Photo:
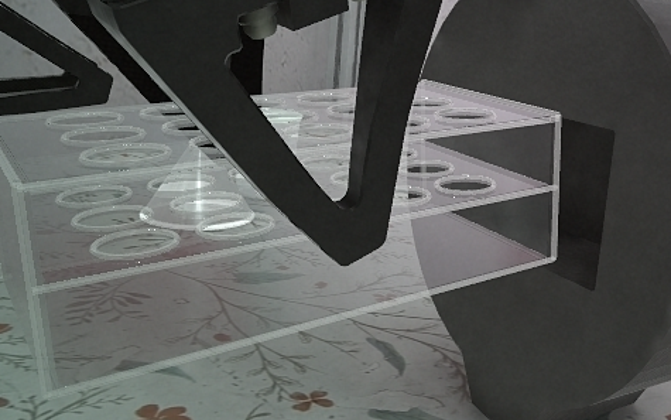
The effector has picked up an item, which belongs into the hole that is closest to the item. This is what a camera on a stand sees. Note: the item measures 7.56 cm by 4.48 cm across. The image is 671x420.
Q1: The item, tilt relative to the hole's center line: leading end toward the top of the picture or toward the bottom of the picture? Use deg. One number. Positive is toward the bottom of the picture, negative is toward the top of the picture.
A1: -6.1
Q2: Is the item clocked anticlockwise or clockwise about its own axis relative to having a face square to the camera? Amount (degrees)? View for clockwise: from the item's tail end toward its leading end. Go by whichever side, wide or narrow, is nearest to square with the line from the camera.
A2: clockwise, 17.1 degrees
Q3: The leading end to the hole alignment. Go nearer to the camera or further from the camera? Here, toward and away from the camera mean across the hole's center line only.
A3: nearer
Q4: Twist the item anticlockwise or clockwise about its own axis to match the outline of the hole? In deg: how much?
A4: anticlockwise, 0.1 degrees
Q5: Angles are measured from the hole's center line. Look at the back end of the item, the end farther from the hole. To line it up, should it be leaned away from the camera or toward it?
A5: Toward it
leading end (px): (484, 162)
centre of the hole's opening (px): (520, 182)
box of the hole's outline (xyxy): [446, 92, 615, 292]
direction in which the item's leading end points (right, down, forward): [0.78, -0.14, 0.61]
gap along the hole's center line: 0.0046 m
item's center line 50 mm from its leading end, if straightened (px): (341, 166)
